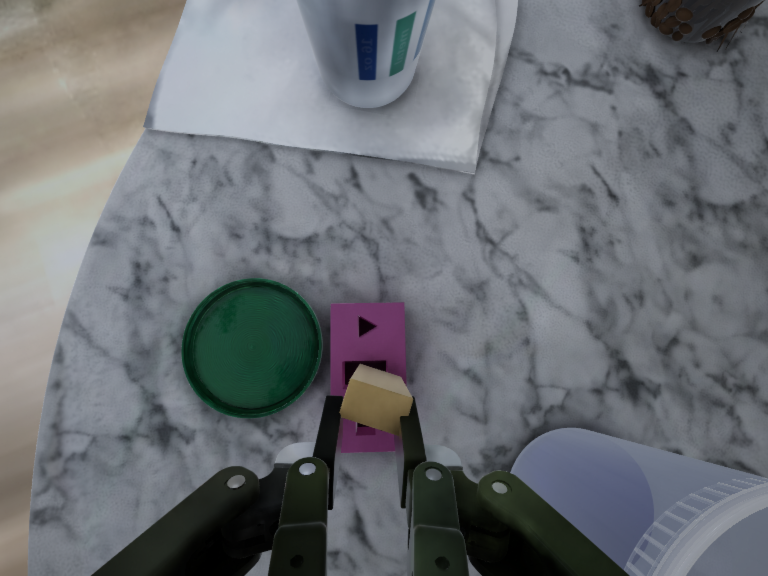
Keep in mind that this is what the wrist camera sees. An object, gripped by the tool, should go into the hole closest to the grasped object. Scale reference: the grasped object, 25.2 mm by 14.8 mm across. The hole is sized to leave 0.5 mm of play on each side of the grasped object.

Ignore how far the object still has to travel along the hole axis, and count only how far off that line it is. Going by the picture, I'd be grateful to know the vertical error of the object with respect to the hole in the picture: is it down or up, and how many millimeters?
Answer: Down, 4 mm
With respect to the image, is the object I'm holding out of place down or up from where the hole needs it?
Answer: down
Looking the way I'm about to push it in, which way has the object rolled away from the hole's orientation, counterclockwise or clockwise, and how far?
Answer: Clockwise, 19°.
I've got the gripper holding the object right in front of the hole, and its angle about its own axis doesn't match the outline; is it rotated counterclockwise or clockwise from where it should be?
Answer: It's rotated 19° clockwise from where it should be.
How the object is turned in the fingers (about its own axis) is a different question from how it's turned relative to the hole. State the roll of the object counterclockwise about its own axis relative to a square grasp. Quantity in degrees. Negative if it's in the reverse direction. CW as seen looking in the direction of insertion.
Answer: -15
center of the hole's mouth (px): [364, 374]
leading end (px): [376, 382]
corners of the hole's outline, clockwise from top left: [342, 361], [387, 360], [387, 388], [342, 389]
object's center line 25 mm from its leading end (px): [376, 388]
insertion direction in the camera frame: [-0.03, 0.13, 0.99]
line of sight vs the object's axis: 7°
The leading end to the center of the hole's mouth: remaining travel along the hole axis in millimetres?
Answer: Can't tell exactly when looking along the axis: probably 0 to 22 mm. A look from the side would settle it.
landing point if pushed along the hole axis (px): [376, 382]
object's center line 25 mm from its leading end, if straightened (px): [377, 388]
